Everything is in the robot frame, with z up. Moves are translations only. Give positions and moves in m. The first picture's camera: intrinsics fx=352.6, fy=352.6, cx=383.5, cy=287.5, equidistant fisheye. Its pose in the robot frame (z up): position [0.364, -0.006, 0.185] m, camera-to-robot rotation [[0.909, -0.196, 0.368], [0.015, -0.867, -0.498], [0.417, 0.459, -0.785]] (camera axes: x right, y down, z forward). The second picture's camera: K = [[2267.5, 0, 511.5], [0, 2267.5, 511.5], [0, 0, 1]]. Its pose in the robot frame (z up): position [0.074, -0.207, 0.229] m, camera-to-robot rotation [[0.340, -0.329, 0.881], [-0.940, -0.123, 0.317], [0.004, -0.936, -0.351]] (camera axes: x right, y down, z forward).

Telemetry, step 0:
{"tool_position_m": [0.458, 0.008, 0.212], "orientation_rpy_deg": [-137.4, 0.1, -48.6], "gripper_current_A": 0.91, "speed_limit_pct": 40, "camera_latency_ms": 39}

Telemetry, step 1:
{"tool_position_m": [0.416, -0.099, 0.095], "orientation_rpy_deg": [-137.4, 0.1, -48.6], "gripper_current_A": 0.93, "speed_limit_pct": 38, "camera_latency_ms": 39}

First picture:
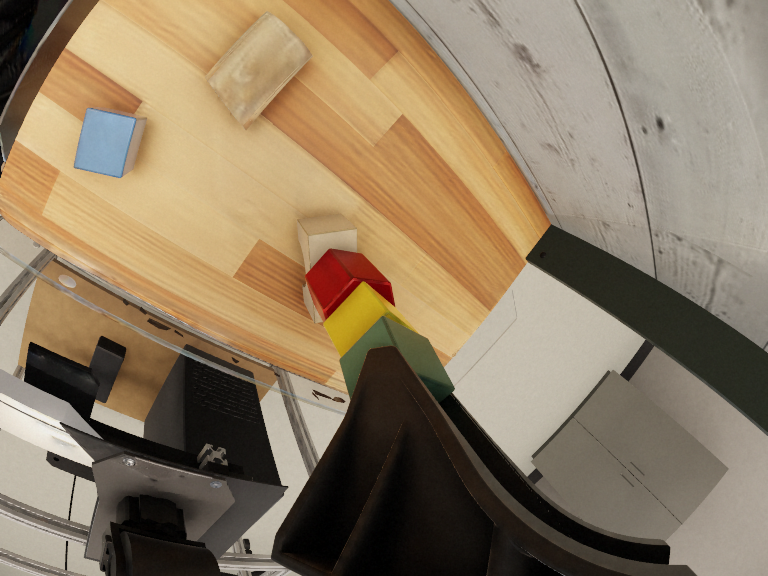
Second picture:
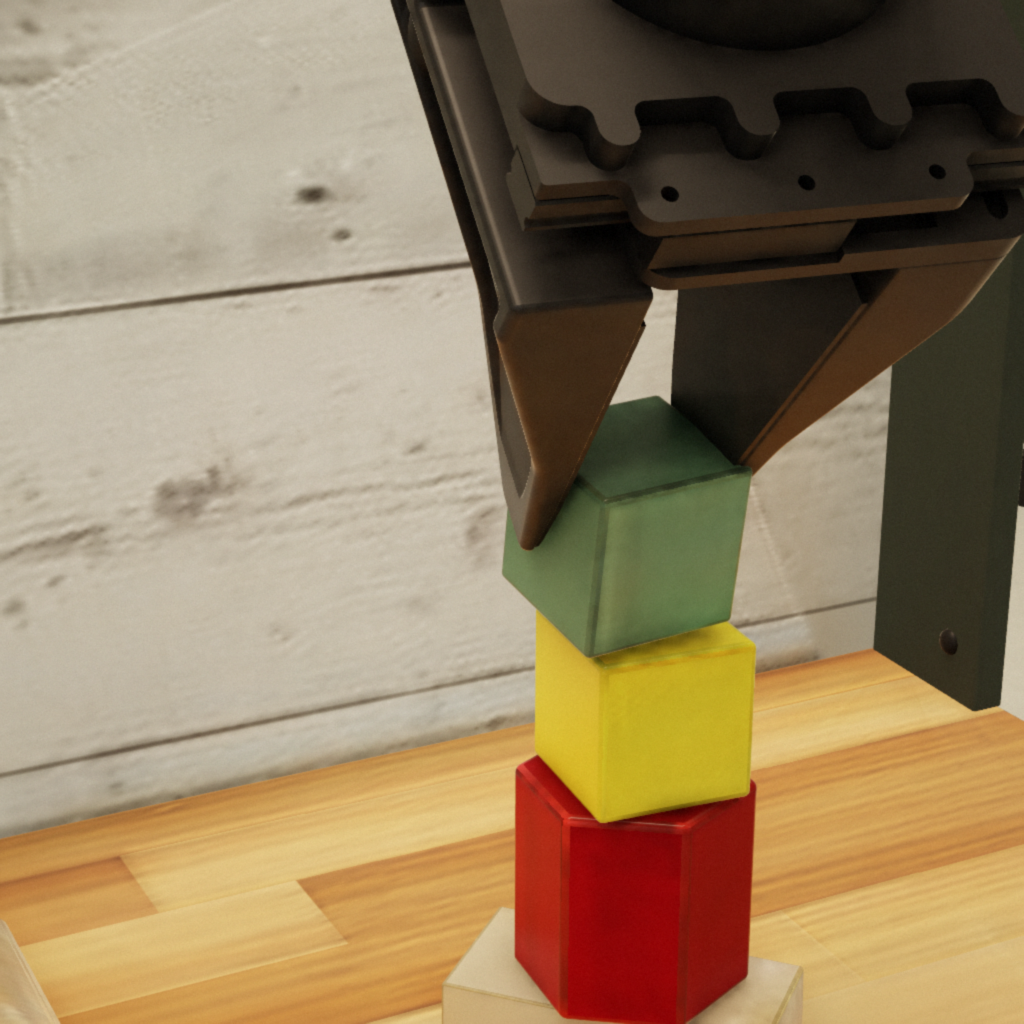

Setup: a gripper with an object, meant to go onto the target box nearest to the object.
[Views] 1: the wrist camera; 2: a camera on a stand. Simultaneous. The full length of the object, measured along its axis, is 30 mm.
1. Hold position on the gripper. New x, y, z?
[0.416, -0.099, 0.095]

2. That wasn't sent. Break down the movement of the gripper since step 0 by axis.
[-0.042, -0.107, -0.117]

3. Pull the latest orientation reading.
[-137.4, 0.1, -48.6]
